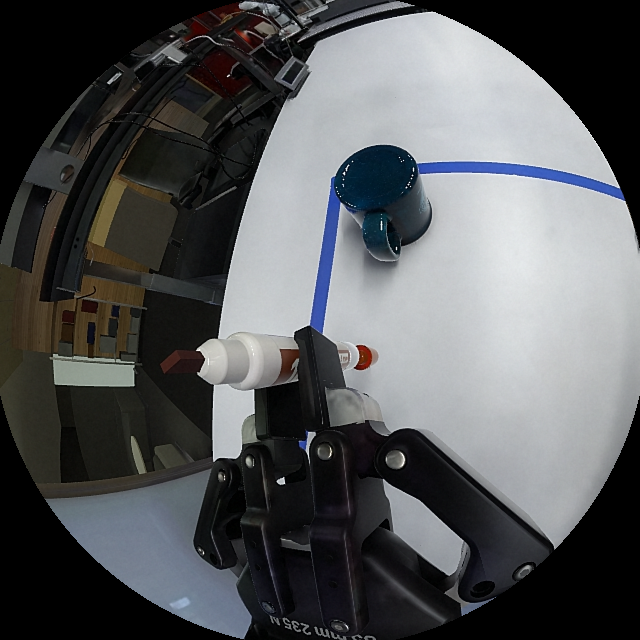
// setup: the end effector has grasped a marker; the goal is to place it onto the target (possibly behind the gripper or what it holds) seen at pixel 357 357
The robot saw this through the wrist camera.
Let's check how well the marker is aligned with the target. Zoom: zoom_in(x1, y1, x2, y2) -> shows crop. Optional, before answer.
zoom_in(310, 330, 410, 430)
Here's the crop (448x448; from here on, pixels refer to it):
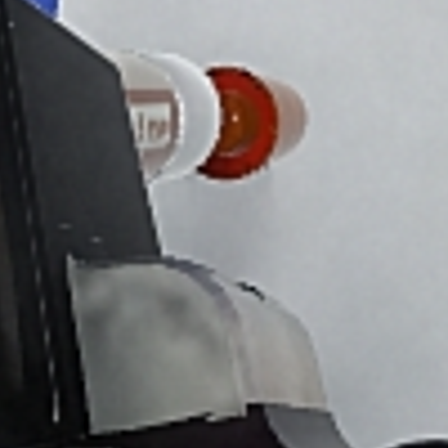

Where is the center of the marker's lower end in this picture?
(160, 116)

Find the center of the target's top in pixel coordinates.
(211, 124)

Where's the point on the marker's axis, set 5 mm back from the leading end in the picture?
(148, 117)

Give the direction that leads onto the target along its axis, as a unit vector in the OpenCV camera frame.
[0.53, 0.12, 0.84]

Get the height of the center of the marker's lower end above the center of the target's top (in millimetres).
18 mm

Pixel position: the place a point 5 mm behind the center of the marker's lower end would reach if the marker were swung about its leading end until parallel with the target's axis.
(145, 117)

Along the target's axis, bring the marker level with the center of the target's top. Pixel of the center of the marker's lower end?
(210, 113)

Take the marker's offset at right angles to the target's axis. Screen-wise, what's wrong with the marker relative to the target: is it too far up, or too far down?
It's too far up on the screen.

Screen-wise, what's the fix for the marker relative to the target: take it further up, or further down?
Take it further down on the screen.

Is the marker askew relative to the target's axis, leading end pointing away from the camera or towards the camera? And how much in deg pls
away, 6°

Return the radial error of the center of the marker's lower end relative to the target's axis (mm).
2 mm
